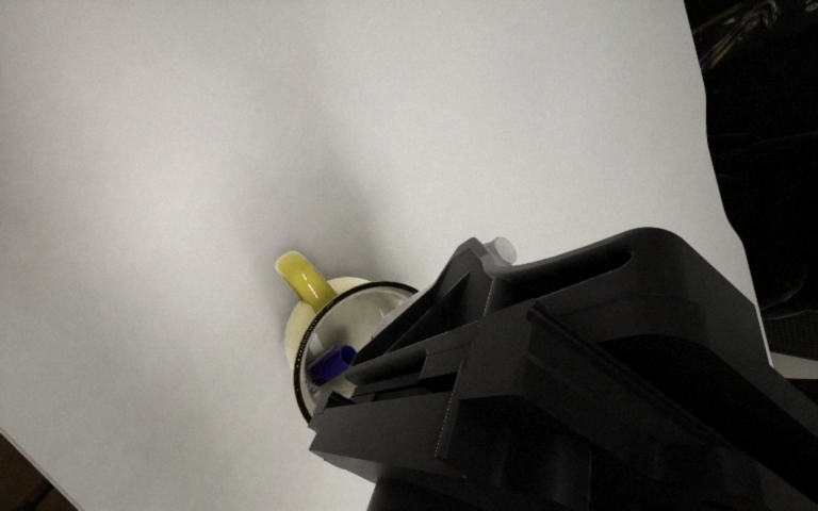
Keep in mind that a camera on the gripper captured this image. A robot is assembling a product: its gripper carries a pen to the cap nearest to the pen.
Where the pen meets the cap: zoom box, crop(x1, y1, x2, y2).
crop(300, 300, 410, 410)
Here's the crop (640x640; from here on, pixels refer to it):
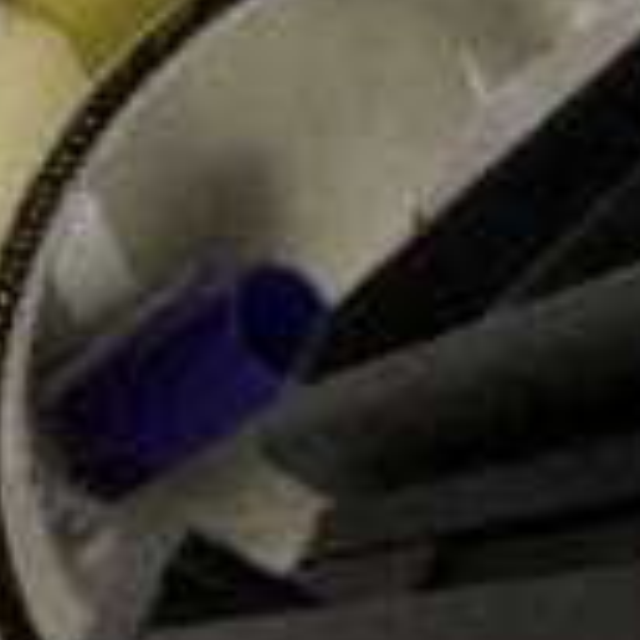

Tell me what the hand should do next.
Swing the pen's tail end 15° away from the viewer, pivoting on its leading end. Move the pen 2.7 mm toward the viewer. Then push it straight in.

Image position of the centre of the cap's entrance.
(284, 324)

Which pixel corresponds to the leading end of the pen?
(418, 232)

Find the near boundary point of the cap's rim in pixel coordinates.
(247, 349)

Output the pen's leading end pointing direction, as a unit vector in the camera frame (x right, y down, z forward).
[-0.53, 0.48, 0.70]

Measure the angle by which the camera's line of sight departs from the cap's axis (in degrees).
43°

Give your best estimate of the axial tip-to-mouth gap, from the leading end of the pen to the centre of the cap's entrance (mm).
22.8 mm

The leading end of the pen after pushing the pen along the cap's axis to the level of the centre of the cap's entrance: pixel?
(298, 314)

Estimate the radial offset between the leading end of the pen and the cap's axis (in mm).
2.7 mm
